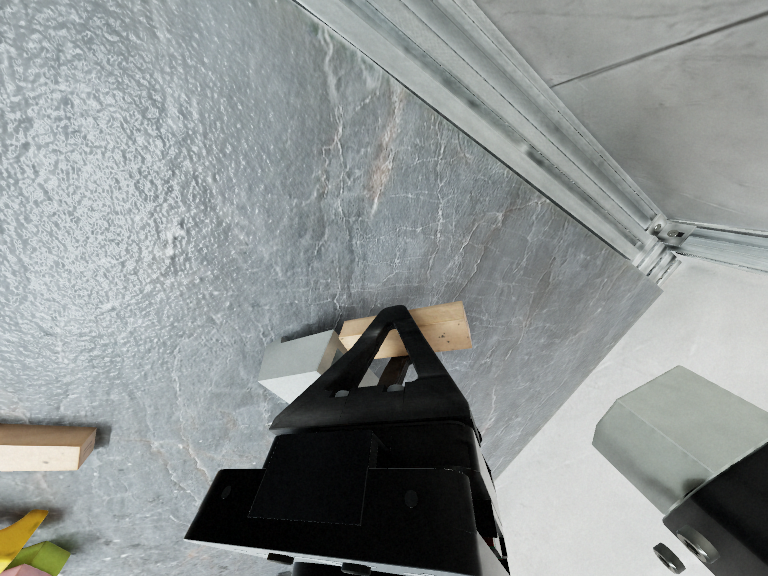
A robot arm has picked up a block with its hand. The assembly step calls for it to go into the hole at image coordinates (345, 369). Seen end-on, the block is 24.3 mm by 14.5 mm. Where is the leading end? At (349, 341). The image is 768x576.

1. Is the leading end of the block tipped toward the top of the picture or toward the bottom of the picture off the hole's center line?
up

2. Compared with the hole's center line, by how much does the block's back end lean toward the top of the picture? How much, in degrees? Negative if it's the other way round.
-4

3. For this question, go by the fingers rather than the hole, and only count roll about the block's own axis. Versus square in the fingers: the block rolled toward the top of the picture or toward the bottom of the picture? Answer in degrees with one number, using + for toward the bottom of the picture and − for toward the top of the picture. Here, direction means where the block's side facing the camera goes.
0

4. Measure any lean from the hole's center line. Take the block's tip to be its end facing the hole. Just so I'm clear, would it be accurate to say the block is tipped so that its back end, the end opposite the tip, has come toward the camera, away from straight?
No

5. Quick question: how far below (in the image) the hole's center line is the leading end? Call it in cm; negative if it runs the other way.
-1.7

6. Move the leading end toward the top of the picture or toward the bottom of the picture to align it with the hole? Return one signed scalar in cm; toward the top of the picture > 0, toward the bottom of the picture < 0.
-1.7

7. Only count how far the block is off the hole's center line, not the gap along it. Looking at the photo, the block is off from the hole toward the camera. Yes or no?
No

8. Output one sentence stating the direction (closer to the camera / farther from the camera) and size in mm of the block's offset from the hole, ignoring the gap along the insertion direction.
The block is 5 mm farther from the camera.
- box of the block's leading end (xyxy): [337, 320, 359, 361]
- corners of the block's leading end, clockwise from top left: (344, 320), (359, 343), (355, 361), (337, 338)
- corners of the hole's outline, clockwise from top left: (337, 347), (358, 369), (352, 391), (329, 369)
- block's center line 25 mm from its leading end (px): (384, 336)
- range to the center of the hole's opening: 16.2 cm
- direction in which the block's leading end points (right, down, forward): [-0.92, 0.20, 0.34]
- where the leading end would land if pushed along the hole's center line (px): (346, 342)
